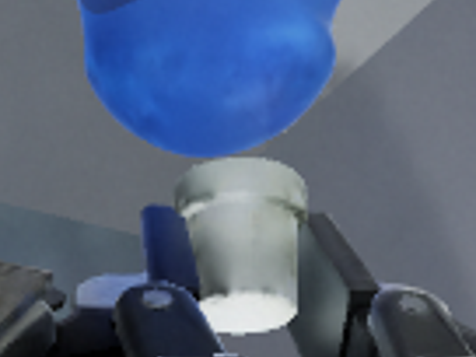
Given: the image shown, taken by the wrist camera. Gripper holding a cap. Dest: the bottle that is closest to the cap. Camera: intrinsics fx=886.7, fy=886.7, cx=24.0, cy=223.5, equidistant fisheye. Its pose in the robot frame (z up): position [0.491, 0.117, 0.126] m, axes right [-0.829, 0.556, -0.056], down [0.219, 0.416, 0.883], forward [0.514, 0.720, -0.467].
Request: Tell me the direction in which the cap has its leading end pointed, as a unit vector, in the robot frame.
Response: [-0.02, -0.01, -1.00]
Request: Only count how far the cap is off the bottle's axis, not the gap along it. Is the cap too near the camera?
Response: Yes
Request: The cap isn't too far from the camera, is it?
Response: No, it isn't.
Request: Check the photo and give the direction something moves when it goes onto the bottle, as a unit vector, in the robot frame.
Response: [0.00, 0.00, -1.00]
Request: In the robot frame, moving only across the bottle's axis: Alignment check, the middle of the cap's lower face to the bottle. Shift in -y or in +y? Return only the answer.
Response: +y
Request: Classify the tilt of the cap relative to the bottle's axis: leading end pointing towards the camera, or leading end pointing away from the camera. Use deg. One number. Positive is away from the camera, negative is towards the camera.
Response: -1
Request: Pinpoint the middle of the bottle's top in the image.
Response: (225, 137)
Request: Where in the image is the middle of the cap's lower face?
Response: (238, 191)
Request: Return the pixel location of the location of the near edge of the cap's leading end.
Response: (235, 156)
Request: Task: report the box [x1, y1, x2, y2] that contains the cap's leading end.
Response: [170, 155, 305, 222]
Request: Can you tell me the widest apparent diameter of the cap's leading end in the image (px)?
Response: 134 px
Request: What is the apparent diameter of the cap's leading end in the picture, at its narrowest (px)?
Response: 66 px
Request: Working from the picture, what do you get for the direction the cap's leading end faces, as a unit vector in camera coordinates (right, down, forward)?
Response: [0.07, -0.89, 0.45]
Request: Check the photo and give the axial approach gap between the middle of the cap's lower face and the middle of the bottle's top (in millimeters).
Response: 15 mm
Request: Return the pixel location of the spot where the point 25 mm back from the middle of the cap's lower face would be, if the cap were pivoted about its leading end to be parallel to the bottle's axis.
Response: (245, 315)
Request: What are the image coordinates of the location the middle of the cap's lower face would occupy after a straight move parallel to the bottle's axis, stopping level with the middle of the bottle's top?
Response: (233, 125)
